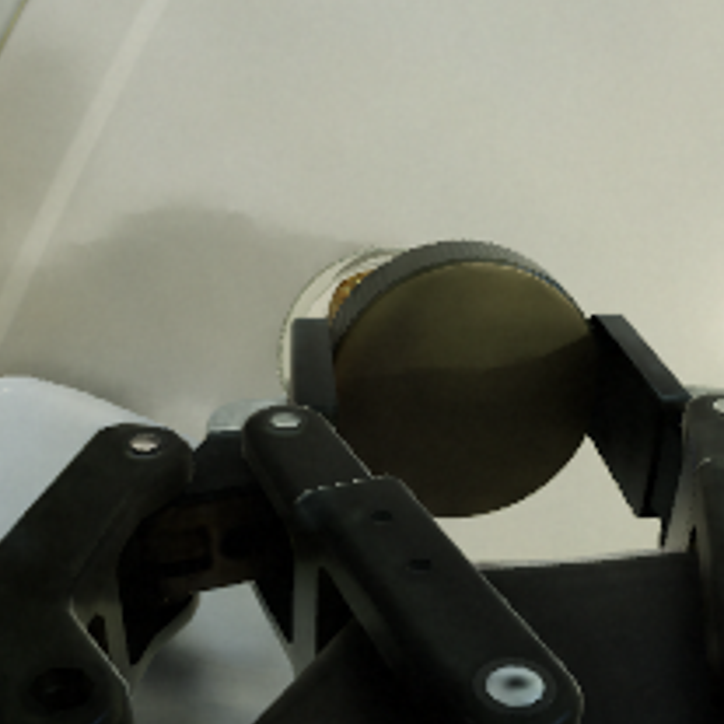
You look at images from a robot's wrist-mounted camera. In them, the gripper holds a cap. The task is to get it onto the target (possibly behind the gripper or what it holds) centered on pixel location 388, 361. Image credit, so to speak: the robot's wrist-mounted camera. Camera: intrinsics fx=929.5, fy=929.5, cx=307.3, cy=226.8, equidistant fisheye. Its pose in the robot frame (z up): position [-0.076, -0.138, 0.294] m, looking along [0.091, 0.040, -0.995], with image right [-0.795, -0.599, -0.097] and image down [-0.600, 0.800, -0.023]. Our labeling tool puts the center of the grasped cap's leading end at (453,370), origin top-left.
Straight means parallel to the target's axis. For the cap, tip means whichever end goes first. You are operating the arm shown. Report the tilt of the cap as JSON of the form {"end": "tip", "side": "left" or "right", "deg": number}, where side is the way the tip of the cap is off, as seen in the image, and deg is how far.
{"end": "tip", "side": "left", "deg": 8}
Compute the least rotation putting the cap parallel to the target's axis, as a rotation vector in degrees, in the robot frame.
[7, 15, 0]
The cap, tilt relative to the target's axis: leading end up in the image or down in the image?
up
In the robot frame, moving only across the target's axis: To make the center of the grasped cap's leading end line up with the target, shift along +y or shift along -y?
+y
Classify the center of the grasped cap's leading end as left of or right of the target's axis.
right
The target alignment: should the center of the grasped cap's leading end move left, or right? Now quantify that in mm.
left, 13 mm
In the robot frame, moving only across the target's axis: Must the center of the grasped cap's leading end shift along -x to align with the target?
no
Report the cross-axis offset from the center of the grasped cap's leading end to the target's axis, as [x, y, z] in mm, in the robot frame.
[10.2, 7.3, 0.0]
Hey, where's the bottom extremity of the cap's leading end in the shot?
(445,489)
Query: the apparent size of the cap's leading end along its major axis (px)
270 px
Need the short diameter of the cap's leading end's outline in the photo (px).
243 px
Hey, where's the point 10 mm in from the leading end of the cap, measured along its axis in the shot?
(464,391)
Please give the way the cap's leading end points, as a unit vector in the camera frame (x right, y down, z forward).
[-0.04, -0.22, 0.97]
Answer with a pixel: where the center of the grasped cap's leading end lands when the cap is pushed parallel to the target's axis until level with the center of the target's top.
(450,362)
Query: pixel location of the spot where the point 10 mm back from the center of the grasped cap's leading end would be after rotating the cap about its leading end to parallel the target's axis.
(456,377)
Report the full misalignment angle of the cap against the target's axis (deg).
16°
